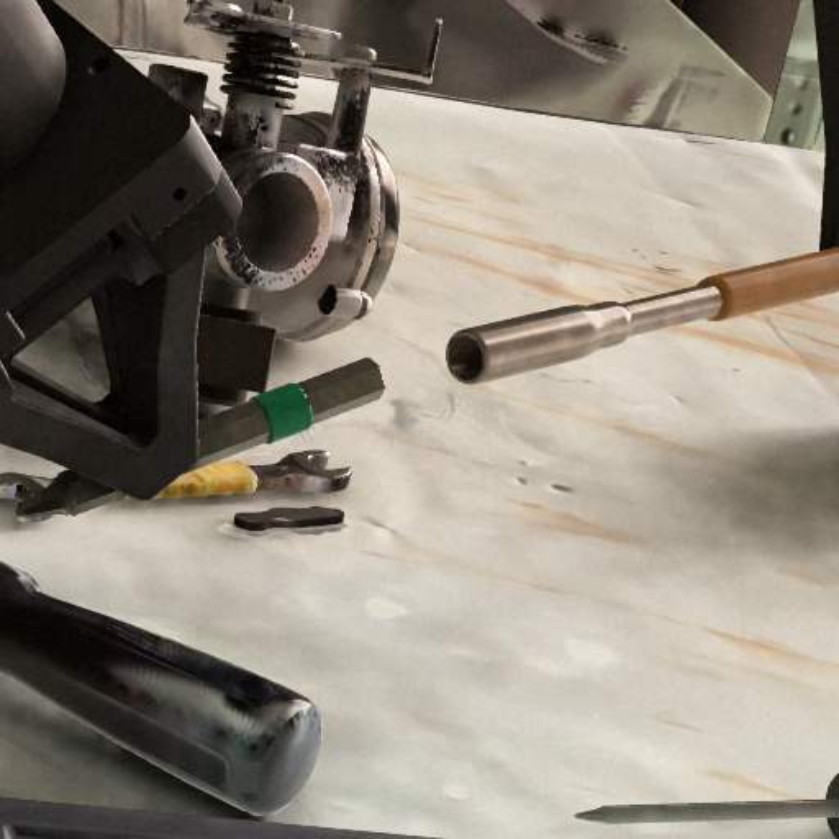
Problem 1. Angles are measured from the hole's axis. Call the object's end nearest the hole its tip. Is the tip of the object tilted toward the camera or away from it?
toward

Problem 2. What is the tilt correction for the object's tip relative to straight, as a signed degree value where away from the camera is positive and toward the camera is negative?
+21°

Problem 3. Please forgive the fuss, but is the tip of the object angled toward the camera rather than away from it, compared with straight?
Yes

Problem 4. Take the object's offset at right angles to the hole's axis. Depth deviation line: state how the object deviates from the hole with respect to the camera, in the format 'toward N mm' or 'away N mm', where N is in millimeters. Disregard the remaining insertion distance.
toward 3.0 mm

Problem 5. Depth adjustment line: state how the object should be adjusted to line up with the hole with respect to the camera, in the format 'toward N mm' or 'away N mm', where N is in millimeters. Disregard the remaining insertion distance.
away 3.0 mm

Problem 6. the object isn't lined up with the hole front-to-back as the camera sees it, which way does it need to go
back, away from the camera

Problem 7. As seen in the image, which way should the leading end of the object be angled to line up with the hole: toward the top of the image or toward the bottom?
bottom

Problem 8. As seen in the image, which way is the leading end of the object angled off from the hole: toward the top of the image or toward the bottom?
top

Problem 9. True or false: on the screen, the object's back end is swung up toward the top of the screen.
False
